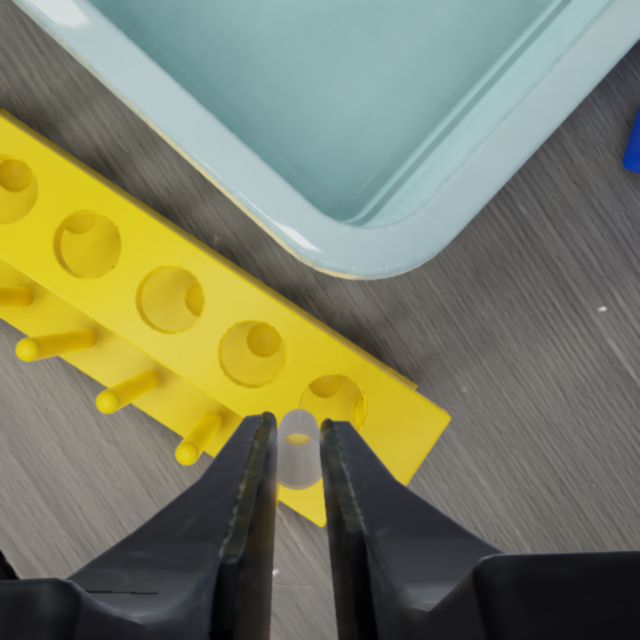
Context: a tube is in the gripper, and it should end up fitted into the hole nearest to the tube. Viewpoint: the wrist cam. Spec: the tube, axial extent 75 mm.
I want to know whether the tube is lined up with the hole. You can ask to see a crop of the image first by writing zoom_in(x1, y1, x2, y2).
zoom_in(190, 280, 410, 500)
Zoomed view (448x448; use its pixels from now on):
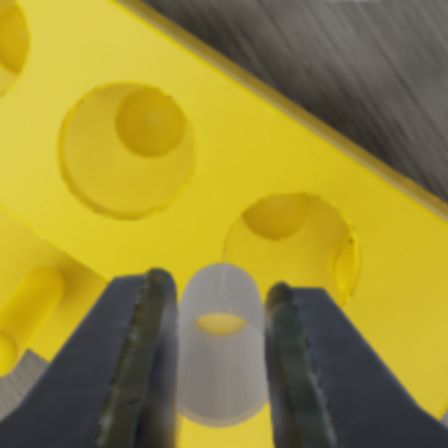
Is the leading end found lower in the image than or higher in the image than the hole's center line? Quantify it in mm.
3.4 mm lower
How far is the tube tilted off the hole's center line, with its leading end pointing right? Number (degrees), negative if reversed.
0
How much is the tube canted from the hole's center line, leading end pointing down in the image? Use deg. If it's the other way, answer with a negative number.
5
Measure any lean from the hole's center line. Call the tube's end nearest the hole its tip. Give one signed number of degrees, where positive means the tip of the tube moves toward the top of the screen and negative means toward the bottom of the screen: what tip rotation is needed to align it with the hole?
5
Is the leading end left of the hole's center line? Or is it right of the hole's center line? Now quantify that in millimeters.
11.3 mm left
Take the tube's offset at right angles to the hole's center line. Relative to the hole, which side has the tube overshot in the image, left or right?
Left
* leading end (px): (221, 298)
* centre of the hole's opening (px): (292, 260)
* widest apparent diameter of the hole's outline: 135 px
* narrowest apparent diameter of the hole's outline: 133 px
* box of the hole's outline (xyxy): [224, 192, 359, 326]
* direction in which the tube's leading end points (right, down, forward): [-0.03, 0.06, 1.00]
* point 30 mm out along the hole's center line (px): (302, 292)
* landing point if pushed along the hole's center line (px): (221, 281)
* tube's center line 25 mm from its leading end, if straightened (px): (221, 332)
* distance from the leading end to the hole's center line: 11.8 mm
